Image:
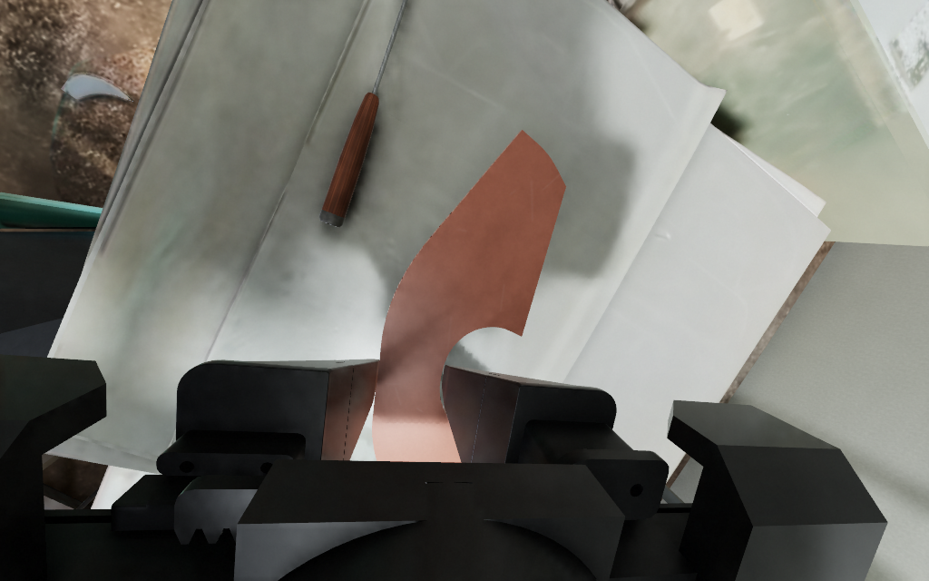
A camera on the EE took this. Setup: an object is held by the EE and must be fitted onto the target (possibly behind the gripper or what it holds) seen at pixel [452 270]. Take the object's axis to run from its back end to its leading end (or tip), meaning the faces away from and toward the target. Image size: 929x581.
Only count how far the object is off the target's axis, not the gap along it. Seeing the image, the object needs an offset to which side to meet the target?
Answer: The right
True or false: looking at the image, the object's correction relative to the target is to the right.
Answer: True
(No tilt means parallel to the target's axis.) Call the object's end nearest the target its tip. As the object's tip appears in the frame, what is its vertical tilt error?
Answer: Tip tilted up
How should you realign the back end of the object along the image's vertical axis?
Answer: Tilt it up
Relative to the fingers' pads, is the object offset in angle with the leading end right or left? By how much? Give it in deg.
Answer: Unclear from this view: probably between 26° left and 13° right. A closer look or another angle would help.
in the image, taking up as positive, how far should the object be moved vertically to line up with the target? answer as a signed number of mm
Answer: +28 mm
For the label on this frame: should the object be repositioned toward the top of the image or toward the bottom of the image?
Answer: Top
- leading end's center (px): [454, 344]
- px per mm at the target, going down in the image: 1.6
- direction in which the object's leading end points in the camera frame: [-0.15, -0.29, 0.94]
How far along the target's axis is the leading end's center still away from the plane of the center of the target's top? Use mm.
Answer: Can't tell exactly from nearly end-on: roughly 48 to 68 mm. A side view would help.
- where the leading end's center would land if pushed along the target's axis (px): [442, 315]
